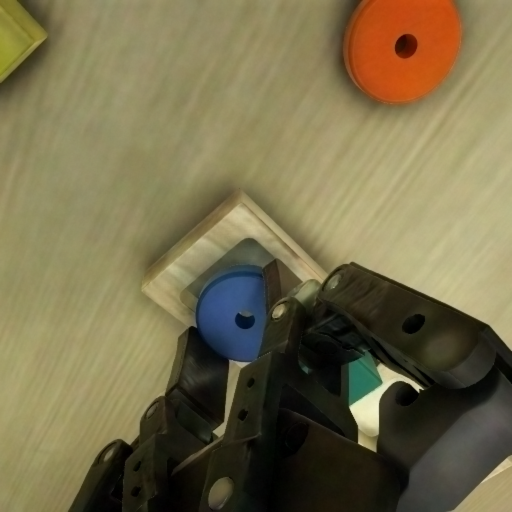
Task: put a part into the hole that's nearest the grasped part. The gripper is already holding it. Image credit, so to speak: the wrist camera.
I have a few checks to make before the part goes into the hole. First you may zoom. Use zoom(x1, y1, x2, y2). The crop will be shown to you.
zoom(100, 170, 360, 430)
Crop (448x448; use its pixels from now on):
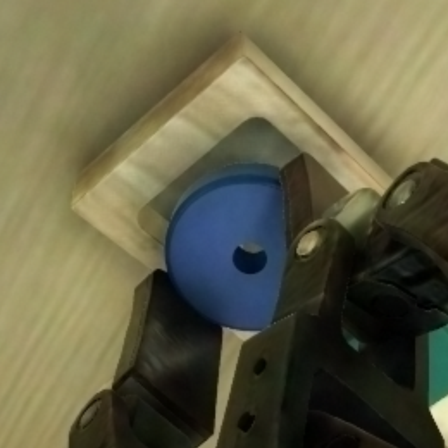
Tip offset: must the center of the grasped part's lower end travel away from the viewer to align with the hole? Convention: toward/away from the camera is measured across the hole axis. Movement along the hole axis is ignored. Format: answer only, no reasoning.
No
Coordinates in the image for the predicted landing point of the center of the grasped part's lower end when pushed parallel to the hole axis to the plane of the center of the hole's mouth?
(251, 222)
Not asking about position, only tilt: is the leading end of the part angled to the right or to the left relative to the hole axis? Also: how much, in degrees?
Right, 7.4°
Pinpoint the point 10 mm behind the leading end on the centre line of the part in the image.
(249, 258)
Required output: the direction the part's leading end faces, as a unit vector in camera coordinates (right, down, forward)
[0.06, -0.34, 0.94]
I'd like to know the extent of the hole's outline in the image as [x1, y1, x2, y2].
[129, 109, 369, 311]
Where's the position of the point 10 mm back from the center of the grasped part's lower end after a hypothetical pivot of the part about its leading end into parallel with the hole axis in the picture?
(256, 264)
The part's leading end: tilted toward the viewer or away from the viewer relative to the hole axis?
Away
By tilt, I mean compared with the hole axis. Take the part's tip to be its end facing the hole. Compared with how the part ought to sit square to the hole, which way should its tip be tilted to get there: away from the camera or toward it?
Toward it
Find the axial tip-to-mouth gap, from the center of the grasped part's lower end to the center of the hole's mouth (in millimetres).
6.0 mm
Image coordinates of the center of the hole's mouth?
(251, 217)
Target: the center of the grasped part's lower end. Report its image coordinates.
(253, 237)
